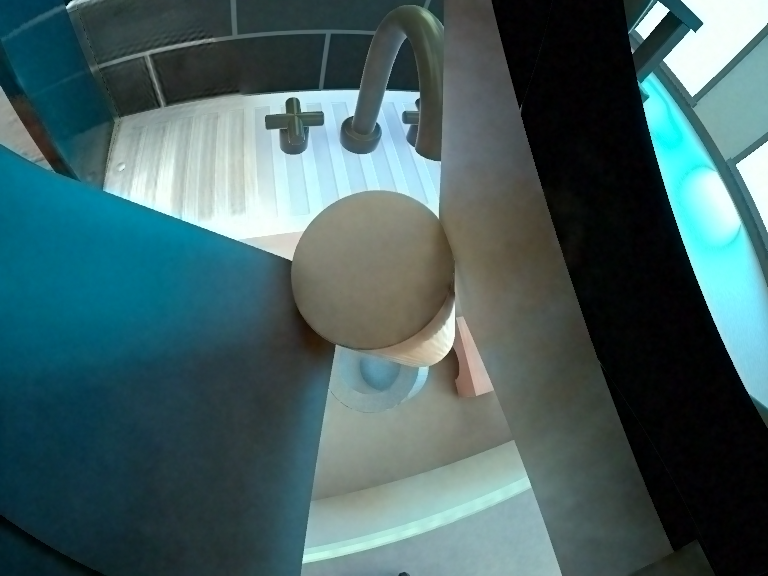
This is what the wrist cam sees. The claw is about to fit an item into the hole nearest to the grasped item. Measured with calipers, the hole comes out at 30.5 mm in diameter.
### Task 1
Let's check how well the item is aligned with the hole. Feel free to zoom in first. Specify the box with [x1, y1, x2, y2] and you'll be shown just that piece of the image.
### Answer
[290, 230, 540, 480]
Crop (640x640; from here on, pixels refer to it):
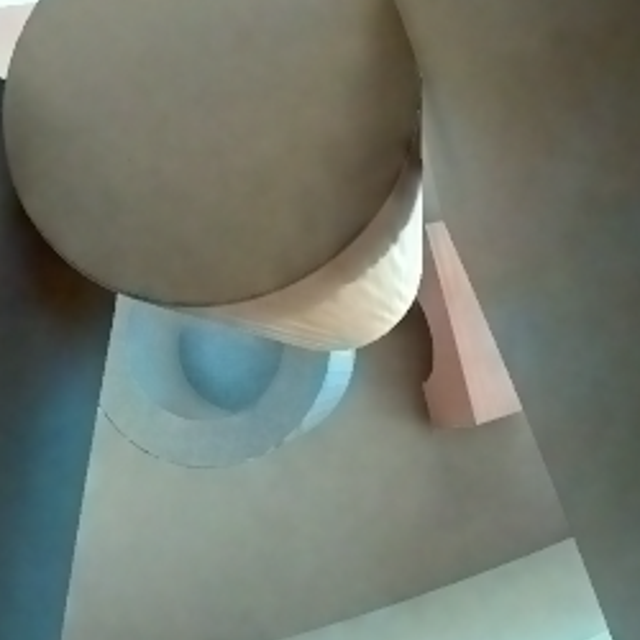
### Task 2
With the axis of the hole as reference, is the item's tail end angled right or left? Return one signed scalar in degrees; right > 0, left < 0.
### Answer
0
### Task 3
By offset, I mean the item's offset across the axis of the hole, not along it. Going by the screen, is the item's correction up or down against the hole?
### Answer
The correction is down on the screen.
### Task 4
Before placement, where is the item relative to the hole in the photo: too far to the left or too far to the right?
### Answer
It's too far to the right.
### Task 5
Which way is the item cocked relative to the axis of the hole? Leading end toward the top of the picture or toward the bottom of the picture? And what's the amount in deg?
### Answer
down, 1 deg
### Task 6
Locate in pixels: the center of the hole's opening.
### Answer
(203, 339)
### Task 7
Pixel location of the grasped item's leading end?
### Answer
(331, 261)
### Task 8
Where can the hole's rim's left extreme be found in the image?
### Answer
(125, 339)
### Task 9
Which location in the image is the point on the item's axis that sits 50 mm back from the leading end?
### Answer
(287, 203)
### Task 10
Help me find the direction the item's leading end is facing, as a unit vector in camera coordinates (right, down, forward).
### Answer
[0.20, 0.25, 0.95]
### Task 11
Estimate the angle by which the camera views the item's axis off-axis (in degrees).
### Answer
9 deg
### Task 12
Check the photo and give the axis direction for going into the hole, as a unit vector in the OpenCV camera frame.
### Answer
[0.19, 0.24, 0.95]
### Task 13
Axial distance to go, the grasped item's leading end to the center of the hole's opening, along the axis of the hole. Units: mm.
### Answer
Unclear from nearly end-on: roughly 5 to 23 mm. A side view would settle it.
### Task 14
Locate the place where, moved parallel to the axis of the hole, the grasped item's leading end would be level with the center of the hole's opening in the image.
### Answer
(340, 273)
